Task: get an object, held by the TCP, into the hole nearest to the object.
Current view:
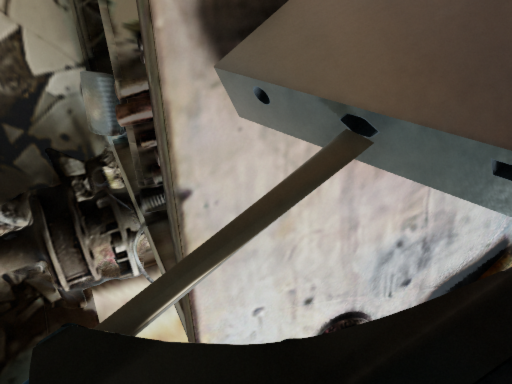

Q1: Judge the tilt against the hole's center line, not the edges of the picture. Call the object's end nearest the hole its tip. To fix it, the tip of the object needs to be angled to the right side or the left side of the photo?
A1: It needs to be angled to the left side.

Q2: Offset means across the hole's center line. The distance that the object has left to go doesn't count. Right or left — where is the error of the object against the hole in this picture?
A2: Right

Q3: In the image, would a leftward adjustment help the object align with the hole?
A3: Yes

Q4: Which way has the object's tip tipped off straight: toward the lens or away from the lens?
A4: Toward the lens, by 4°.

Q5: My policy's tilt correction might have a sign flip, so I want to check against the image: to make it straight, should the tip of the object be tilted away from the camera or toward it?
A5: The tip should be tilted away from the camera.

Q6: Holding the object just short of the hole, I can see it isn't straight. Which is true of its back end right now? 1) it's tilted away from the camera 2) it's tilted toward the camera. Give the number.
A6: 1
